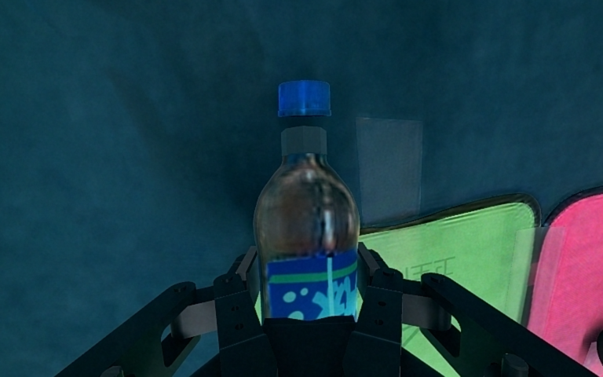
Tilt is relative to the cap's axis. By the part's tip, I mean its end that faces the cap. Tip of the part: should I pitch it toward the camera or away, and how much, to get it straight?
Toward, 15°
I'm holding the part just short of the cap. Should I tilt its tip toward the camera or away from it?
Toward the camera.
